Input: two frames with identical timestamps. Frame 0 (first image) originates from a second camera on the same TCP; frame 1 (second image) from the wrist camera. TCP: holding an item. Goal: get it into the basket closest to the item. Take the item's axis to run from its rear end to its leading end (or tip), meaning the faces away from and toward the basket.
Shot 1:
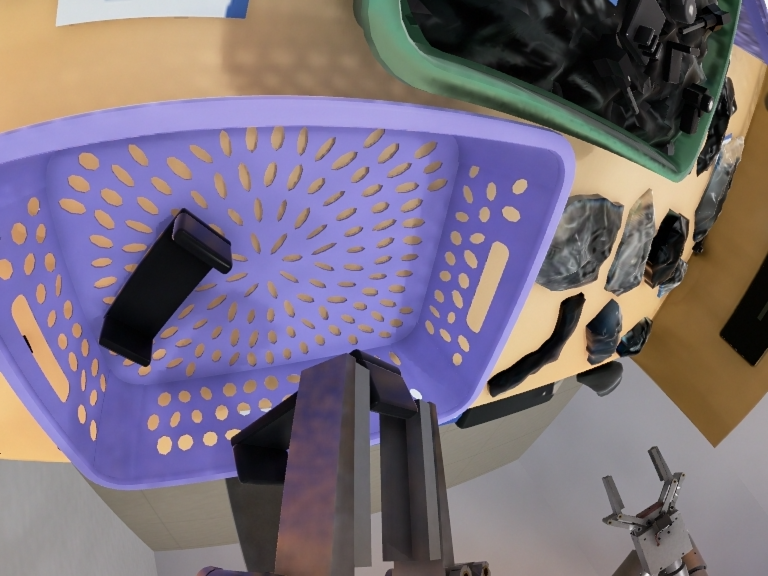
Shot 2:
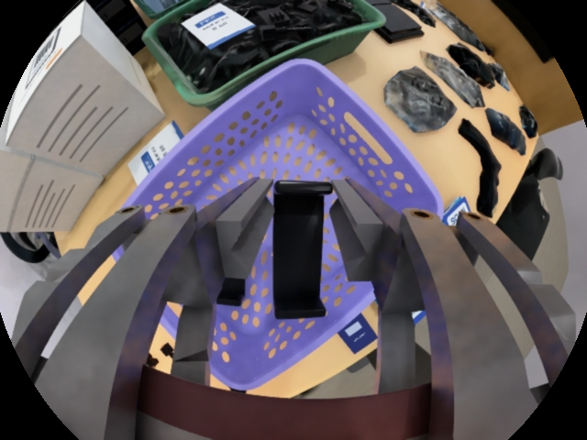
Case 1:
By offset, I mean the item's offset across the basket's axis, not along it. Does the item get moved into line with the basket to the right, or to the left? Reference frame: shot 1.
left
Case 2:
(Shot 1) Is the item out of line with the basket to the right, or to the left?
right
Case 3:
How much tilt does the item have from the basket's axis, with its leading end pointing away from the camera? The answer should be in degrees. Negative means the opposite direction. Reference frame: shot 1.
-8
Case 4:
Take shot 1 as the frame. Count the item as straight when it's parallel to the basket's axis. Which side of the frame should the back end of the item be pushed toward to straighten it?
Right
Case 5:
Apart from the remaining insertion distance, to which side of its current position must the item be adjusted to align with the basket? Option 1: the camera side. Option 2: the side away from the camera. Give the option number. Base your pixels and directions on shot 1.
1
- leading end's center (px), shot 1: (309, 406)
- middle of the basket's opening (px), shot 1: (289, 358)
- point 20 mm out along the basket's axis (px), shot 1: (303, 399)
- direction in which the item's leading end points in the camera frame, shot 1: [-0.36, -0.69, 0.63]
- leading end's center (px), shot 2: (297, 246)
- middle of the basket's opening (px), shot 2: (266, 224)
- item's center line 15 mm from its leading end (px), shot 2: (301, 252)
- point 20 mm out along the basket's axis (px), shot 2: (263, 224)
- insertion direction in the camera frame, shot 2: [-0.04, 0.02, 1.00]
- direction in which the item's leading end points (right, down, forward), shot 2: [-0.12, -0.09, 0.99]
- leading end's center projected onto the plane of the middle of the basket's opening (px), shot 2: (296, 245)
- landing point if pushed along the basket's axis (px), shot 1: (304, 392)
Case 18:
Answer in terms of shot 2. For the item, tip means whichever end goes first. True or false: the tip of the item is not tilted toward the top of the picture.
False
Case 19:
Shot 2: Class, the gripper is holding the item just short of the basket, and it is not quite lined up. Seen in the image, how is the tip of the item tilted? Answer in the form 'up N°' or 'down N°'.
up 7°
